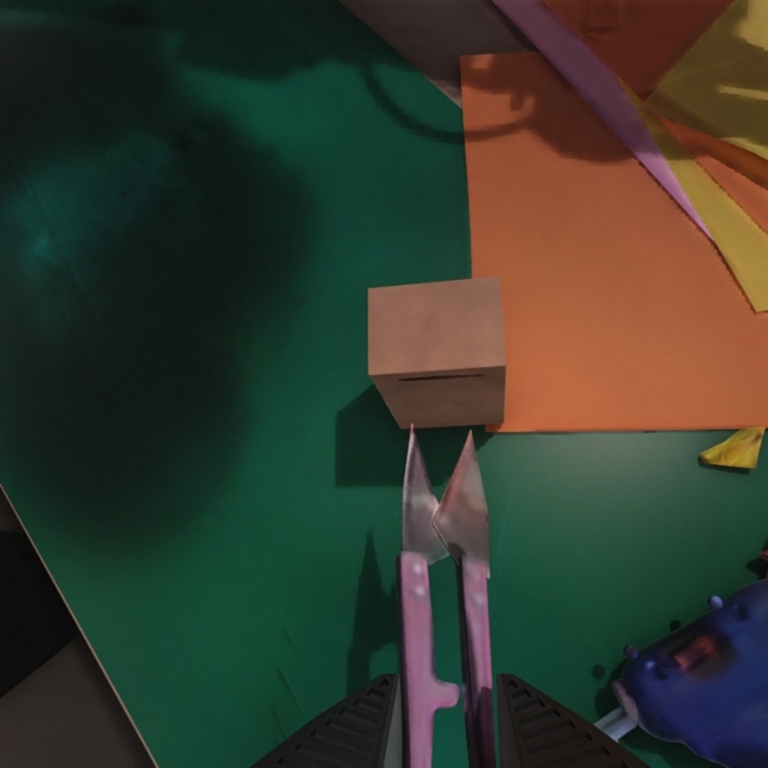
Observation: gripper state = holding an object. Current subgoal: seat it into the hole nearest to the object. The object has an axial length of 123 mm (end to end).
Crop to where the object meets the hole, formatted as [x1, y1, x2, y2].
[250, 300, 690, 740]
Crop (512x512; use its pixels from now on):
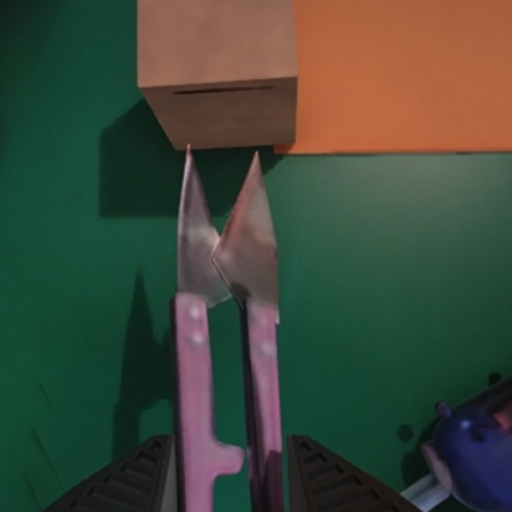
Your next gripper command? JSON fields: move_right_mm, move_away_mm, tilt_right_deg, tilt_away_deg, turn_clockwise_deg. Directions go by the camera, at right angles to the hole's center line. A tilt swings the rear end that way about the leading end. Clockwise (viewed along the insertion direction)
{"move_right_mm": 0.6, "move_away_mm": -0.2, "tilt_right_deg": 0, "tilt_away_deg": 13, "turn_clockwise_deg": 0}
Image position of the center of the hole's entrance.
(222, 90)
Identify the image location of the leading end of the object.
(222, 147)
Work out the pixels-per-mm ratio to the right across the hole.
3.6
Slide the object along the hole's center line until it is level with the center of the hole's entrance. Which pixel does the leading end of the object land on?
(220, 90)
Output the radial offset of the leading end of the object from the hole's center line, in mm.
0.6 mm
